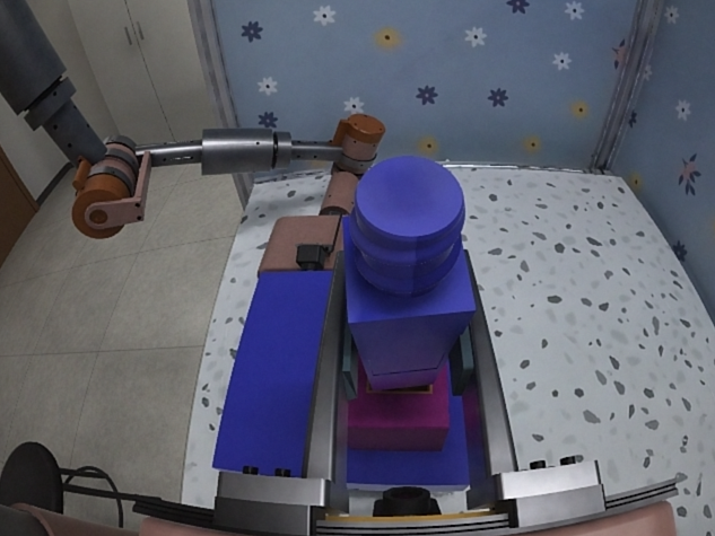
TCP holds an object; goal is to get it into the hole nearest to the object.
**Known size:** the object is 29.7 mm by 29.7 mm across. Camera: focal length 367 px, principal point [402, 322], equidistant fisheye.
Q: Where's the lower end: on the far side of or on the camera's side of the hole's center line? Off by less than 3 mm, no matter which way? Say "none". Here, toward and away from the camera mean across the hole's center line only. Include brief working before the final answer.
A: Lower end at [399, 358], hole at [399, 363]
Gap along the axis ≈ 6.2 mm
Pushed straight in, it lands at [399, 364]
Its miss has a component of 0.3 px towards the camera
Scale that way ≈ 1.73 px/mm
Offset = 0.3 / 1.73 = 0.2 mm
So: none

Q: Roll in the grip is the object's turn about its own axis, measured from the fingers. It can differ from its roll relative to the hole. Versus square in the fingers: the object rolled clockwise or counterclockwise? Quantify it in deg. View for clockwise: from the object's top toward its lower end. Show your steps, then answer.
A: Across its lower end, its midline runs from [370, 361] to [429, 355]
Square in the fingers, that would run from [369, 359] to [429, 357]
So it's rolled about 5° counterclockwise
So: Counterclockwise, 5°

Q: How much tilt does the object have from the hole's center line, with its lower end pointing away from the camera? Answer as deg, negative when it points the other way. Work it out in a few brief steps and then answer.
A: If it were straight, the object would be seen about 28° from end-on
It's seen about 14° from end-on
Its top leans 28 - 14 = 14° towards the camera, so its lower end points away from the camera
So: 14

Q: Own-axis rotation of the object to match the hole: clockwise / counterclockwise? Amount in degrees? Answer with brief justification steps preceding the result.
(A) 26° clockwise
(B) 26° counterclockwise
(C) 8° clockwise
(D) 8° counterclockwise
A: Across its lower end, its midline runs from [370, 361] to [429, 355]
Matched to the hole, that would run from [369, 357] to [429, 359]
So it's rolled about 8° counterclockwise
So: C

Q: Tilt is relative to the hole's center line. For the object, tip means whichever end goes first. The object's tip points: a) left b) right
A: a

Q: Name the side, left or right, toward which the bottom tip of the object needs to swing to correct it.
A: right
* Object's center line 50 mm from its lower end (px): [401, 326]
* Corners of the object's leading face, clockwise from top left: [367, 333], [425, 327], [433, 384], [372, 390]
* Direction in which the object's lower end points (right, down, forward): [-0.02, 0.33, 0.94]
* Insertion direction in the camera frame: [0.02, 0.55, 0.84]
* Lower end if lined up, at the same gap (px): [399, 358]
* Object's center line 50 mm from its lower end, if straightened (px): [396, 297]
